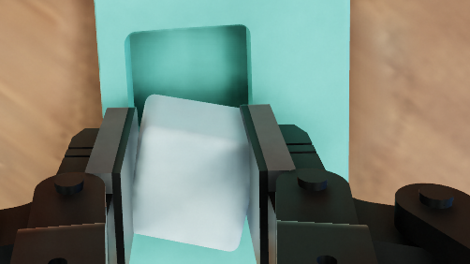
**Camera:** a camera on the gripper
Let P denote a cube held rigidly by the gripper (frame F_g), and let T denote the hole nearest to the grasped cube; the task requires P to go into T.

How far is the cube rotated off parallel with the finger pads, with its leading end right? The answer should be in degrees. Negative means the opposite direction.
0

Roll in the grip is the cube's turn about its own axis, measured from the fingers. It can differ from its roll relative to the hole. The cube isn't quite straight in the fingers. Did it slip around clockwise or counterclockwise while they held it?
It slipped around clockwise, 14 degrees.

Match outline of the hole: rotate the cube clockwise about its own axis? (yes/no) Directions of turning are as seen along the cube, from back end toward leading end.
no

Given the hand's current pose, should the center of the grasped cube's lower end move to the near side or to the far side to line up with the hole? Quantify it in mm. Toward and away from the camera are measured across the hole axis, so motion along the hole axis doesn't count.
13 mm to the near side

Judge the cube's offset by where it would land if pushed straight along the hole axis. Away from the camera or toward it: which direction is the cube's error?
Away from the camera.
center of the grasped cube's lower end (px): (188, 148)
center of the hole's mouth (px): (189, 89)
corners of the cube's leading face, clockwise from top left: (148, 87), (252, 108), (227, 208), (127, 187)
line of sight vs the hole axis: 20°
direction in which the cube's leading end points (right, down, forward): [0.05, -0.20, 0.98]
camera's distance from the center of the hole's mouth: 16.4 cm
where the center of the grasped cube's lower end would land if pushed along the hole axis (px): (188, 140)
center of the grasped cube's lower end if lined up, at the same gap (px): (189, 96)
